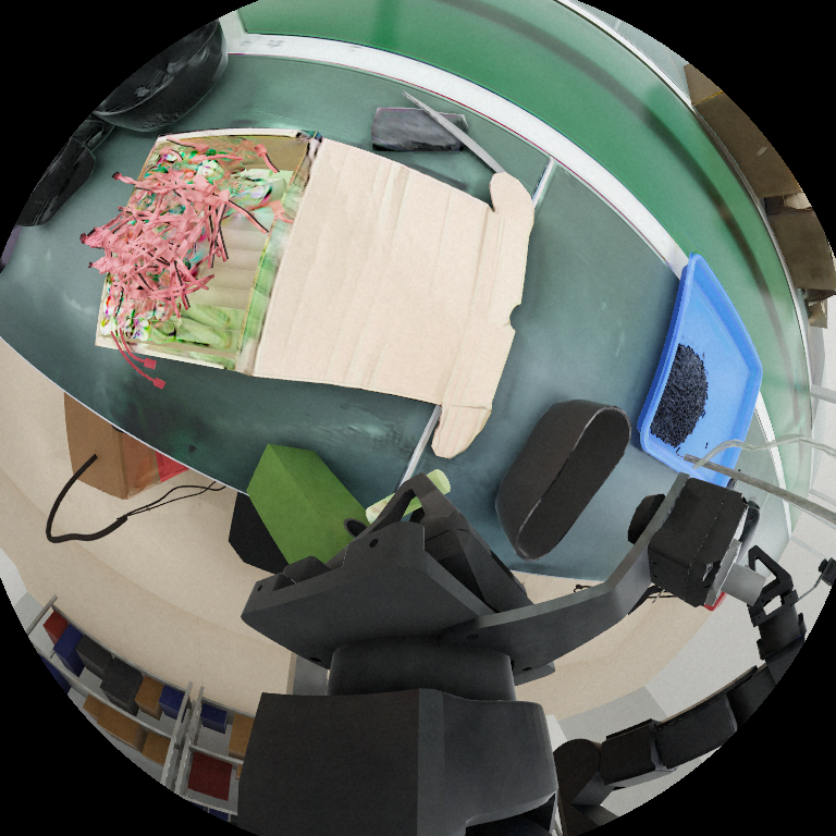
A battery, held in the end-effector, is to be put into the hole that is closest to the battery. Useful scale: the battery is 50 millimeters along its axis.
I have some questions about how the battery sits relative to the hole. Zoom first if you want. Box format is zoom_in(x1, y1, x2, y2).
zoom_in(310, 470, 420, 580)
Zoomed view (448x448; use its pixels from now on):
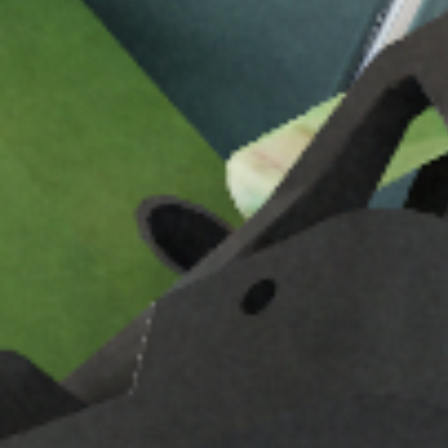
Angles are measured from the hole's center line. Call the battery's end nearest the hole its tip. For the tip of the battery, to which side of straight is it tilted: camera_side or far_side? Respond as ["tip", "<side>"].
["tip", "far_side"]
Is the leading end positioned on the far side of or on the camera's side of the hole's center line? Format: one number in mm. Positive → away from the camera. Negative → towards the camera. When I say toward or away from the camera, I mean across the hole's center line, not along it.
3.7
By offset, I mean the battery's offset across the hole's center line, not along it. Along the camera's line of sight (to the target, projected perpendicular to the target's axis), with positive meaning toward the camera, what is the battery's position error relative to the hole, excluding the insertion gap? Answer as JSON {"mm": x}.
{"mm": -3.7}
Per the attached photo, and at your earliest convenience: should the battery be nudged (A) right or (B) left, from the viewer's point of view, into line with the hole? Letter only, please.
B
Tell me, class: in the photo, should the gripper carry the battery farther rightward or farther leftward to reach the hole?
It should carry it farther leftward.
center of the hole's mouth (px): (199, 243)
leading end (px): (253, 197)
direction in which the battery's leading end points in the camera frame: [-0.82, 0.53, 0.22]
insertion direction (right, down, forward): [-0.55, 0.83, 0.12]
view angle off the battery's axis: 60.2°
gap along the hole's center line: 9.6 mm
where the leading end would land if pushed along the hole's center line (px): (221, 243)
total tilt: 24.3°
